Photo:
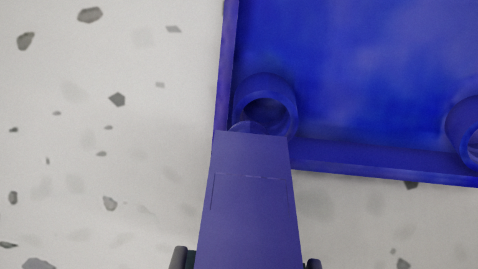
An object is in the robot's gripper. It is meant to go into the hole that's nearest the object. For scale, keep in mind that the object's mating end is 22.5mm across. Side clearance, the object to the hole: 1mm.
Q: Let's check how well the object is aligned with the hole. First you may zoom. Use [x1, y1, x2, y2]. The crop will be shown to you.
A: [170, 40, 370, 240]
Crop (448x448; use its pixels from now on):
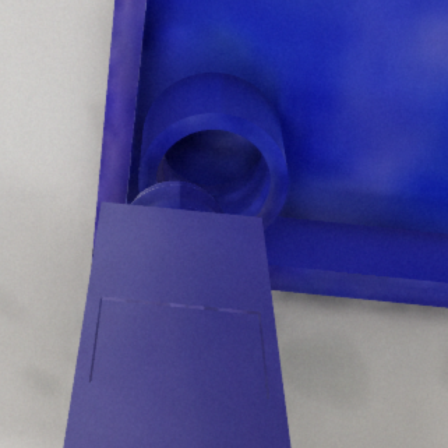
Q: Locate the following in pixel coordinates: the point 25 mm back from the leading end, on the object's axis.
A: [173, 280]
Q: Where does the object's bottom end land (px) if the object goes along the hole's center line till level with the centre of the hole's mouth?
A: [176, 191]
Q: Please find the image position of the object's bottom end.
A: [175, 225]
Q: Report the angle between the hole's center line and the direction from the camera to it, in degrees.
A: 25
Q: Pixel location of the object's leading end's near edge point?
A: [174, 179]
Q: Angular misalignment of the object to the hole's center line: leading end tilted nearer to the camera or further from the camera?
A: Further
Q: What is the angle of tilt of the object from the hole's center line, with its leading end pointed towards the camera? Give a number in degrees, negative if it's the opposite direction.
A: -2
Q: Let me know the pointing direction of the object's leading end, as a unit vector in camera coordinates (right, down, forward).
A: [0.02, -0.41, 0.91]
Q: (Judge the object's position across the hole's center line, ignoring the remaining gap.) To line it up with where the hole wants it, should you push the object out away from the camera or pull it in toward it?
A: Pull in
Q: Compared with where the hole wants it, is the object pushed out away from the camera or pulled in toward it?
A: Pushed out
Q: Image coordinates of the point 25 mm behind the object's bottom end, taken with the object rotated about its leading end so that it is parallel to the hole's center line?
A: [173, 284]
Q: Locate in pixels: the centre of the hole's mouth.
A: [213, 182]
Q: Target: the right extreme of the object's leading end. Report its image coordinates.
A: [225, 225]
